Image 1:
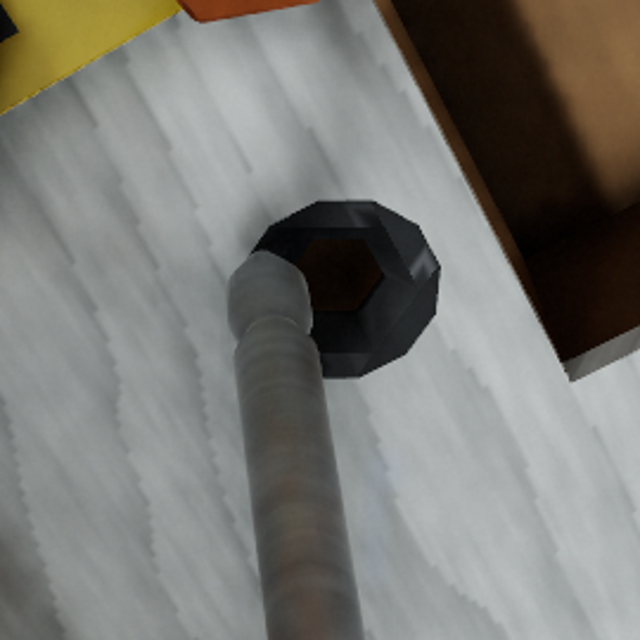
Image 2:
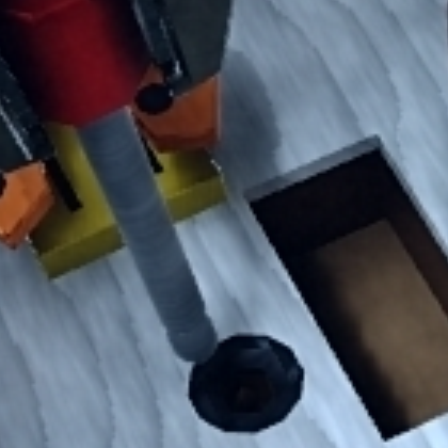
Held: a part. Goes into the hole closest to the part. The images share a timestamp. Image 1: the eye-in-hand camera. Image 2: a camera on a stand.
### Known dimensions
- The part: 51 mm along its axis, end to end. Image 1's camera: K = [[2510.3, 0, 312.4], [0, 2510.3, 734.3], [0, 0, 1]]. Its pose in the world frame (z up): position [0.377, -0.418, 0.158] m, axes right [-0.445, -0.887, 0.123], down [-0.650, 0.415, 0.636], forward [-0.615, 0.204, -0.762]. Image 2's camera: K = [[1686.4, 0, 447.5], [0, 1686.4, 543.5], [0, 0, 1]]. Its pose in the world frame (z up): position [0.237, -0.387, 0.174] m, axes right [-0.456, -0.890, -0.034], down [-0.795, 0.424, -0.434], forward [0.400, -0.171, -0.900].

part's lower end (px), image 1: x=261, y=262
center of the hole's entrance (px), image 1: x=339, y=291
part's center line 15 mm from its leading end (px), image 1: x=289, y=453
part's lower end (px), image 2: x=201, y=356
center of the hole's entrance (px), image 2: x=246, y=383
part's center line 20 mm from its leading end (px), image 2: x=149, y=234
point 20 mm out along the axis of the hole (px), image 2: x=209, y=246
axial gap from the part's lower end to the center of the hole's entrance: 0.8 mm
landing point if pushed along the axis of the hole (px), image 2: x=202, y=361
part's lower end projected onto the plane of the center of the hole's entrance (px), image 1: x=260, y=254
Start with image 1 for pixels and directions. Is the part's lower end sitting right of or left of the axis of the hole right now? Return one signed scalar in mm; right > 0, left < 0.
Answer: -3.4
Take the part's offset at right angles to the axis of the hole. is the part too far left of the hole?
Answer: yes
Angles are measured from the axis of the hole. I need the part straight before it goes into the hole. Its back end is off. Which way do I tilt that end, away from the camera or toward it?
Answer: Toward the camera.
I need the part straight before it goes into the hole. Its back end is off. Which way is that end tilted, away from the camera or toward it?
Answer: Away from the camera.
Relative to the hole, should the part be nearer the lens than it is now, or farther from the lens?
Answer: Farther
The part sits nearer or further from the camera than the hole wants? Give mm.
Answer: Nearer, 3.1 mm.
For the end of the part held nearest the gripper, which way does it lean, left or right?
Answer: left
